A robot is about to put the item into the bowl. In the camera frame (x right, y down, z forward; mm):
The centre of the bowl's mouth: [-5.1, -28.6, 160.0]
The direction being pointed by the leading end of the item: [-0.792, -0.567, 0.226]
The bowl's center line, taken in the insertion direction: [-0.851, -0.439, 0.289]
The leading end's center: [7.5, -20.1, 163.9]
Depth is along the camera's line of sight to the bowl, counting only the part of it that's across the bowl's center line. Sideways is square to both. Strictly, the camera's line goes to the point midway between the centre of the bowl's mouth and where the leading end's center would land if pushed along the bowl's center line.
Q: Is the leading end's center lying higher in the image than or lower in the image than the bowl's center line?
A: Lower
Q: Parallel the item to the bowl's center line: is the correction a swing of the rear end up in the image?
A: Yes
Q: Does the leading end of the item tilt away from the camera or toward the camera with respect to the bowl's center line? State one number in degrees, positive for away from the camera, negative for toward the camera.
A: -2
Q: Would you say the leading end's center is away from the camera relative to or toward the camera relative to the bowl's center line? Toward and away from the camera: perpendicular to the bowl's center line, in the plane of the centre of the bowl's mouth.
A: Away
